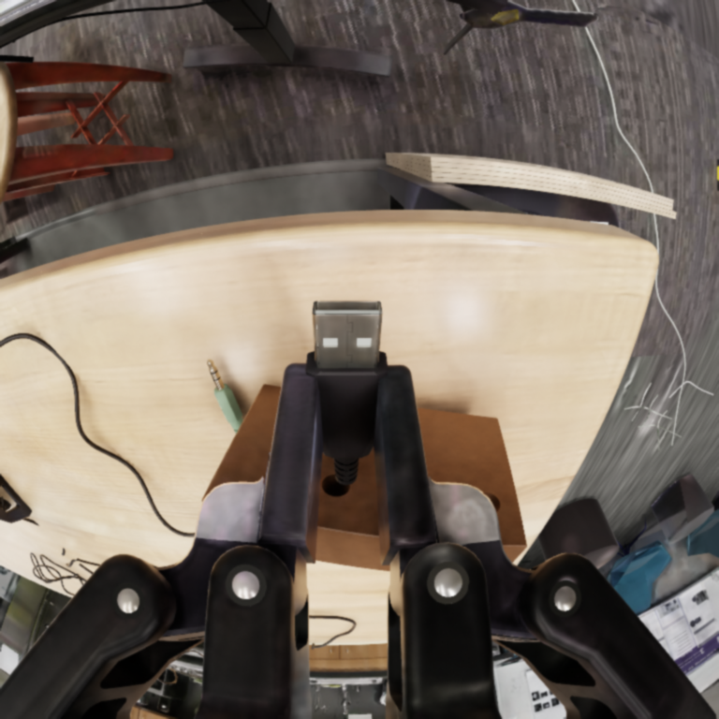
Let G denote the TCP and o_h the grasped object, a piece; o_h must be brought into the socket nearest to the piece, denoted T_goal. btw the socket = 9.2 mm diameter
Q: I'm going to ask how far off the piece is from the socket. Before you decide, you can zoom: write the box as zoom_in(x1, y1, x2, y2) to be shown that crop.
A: zoom_in(200, 360, 410, 570)
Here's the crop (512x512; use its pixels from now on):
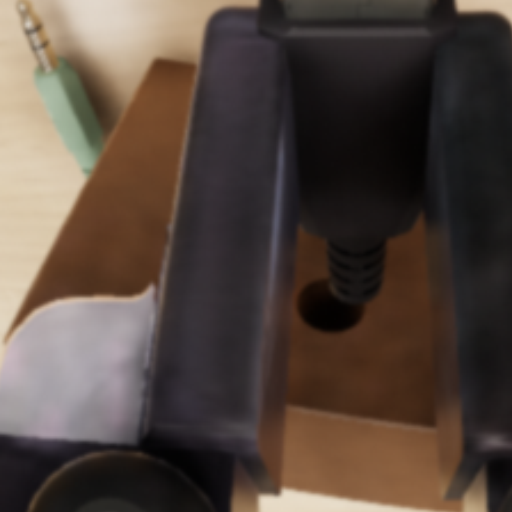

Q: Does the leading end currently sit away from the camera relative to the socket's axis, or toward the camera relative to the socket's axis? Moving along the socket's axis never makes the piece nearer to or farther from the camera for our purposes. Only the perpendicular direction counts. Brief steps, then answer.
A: Leading end at x=356, y=283, socket at x=331, y=304
Gap along the axis ≈ 12.6 mm
Pushed straight in, it lands at x=349, y=342
Its miss has a component of 35.3 px toward the camera
Scale that way ≈ 6.03 px/mm
Offset = 35.3 / 6.03 = 5.9 mm
So: toward

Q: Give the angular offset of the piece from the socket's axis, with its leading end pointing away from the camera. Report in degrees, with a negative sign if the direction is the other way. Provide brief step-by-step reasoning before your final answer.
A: If it were straight, the piece would be seen about 39° from end-on
It's seen about 30° from end-on
Its tail end leans 39 - 30 = 9° toward the camera, so its leading end points away from the camera
So: 9

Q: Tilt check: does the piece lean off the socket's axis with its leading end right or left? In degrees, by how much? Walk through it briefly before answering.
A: Leading end at x=356, y=283
30 mm back along its center line: x=356, y=120
If it were straight, that would be at x=378, y=88
The difference has a component of 19.1 px left
At about 10.63 px/mm, that's 19.1 / 10.63 = 1.8 mm
Its tail end leans asin(1.8 / 30) = 3° that way, so its leading end points right
So: right, 3 deg

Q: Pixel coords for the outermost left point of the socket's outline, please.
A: x=296, y=301

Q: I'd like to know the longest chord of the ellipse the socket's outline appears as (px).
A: 69 px

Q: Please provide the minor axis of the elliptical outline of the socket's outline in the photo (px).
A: 53 px

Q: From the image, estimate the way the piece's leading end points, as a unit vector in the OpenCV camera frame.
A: [-0.03, 0.75, 0.66]
